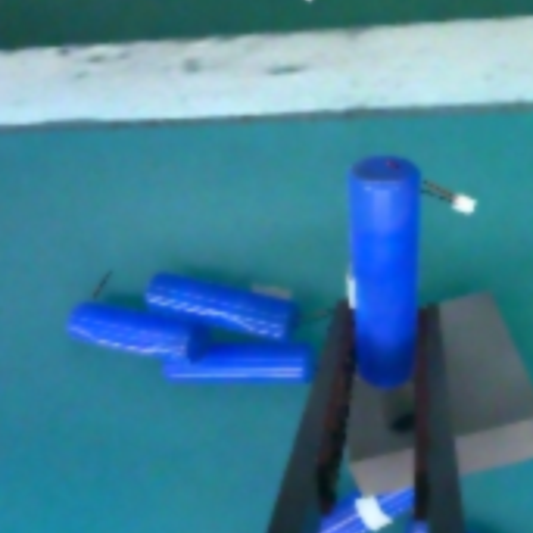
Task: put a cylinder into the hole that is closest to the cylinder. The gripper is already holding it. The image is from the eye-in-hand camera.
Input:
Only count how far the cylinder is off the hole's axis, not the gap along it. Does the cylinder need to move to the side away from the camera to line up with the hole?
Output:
No
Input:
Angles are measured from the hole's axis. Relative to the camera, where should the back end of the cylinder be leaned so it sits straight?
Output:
Toward the camera
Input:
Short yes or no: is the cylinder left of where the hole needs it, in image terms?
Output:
Yes
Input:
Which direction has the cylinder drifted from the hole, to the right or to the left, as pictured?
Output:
It has drifted to the left.
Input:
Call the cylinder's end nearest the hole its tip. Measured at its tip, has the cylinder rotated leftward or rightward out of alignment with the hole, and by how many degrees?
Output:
Leftward, 12.3°
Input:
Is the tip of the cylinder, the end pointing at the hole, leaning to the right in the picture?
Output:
No
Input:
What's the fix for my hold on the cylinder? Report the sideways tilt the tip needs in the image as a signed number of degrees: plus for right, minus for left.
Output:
12.3°
